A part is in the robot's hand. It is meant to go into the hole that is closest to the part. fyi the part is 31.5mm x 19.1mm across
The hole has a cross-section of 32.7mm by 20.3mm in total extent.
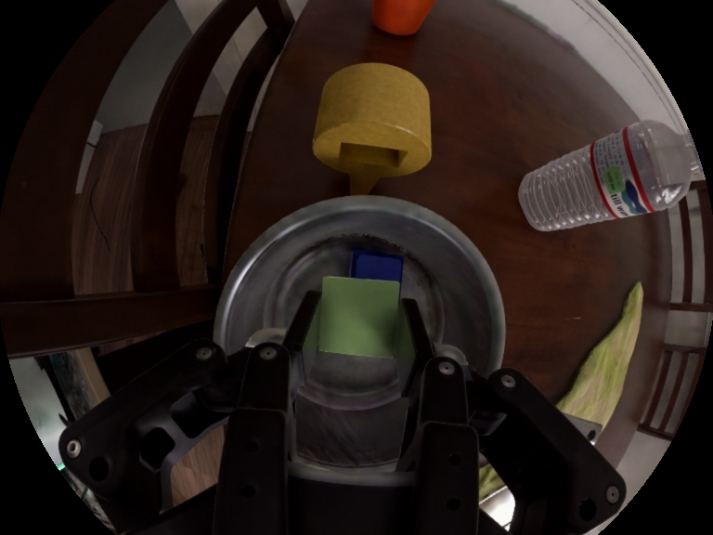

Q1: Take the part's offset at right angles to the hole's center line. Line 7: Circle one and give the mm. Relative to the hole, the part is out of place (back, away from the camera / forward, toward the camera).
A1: Forward, toward the camera, 4.9 mm
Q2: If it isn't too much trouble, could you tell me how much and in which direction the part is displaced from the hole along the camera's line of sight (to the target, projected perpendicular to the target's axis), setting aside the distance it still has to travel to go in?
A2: 4.9 mm toward the camera
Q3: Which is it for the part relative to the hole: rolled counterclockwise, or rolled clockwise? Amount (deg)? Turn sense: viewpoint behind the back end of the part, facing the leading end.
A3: Counterclockwise, 11 degrees
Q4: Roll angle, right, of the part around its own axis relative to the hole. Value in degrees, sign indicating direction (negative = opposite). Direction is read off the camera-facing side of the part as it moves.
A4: -11
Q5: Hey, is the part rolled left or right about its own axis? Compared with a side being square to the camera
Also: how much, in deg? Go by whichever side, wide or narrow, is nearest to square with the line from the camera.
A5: Left, 5 degrees
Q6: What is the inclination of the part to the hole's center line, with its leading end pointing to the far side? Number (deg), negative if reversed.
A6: 0
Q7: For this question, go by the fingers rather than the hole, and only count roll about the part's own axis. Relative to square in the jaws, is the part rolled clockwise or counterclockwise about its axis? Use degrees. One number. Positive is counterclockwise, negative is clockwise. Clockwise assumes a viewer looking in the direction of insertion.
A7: +6
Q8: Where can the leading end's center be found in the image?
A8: (362, 279)
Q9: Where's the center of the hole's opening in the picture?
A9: (371, 155)
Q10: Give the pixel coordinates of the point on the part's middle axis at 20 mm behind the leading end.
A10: (359, 323)
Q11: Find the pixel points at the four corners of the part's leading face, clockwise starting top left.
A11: (322, 276), (332, 276), (397, 281), (400, 282)
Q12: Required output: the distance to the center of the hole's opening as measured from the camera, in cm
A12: 12.8 cm
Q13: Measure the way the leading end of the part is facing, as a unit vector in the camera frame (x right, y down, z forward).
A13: [0.07, -1.00, 0.03]
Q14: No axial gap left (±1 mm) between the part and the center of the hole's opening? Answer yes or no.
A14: No
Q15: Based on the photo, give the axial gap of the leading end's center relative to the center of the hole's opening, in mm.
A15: 61.3 mm
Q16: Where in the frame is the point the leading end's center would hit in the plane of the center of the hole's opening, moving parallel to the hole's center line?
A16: (373, 151)
